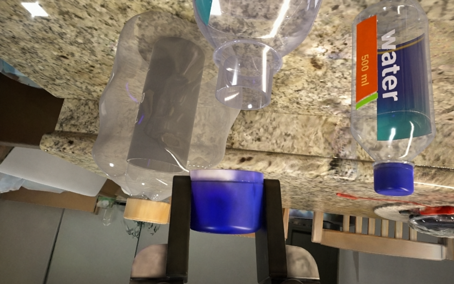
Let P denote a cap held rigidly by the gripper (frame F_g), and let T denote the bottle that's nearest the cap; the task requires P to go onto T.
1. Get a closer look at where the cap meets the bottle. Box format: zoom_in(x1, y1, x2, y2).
zoom_in(120, 24, 380, 284)
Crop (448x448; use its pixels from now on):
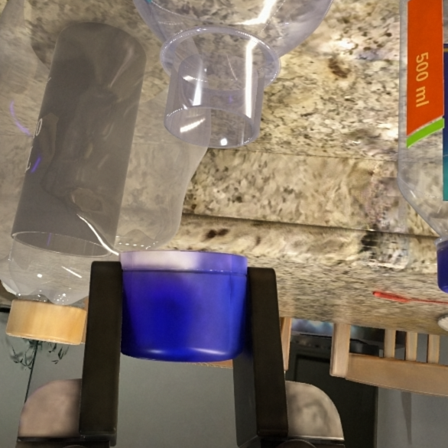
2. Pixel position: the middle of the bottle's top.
(211, 128)
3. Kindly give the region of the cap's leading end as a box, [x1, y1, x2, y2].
[118, 249, 247, 260]
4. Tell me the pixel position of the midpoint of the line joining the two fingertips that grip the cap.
(179, 278)
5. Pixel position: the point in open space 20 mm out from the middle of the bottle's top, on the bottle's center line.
(202, 200)
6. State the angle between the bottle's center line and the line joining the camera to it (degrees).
64.4 degrees
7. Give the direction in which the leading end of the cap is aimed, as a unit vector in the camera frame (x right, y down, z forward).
[0.03, -0.98, 0.18]
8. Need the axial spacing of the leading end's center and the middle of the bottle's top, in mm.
35.0 mm
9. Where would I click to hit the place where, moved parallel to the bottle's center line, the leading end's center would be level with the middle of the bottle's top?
(200, 124)
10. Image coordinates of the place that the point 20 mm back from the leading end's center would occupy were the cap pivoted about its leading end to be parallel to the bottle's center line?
(171, 341)
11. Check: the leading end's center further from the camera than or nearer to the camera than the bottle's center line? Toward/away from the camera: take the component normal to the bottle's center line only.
nearer
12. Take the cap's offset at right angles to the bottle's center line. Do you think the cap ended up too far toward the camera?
Yes
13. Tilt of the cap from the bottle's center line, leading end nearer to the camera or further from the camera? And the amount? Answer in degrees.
nearer, 7.3 degrees
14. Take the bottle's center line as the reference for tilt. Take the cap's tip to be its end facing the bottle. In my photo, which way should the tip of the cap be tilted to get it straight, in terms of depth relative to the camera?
Away from the camera
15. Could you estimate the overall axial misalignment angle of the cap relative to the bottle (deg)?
9.2 degrees
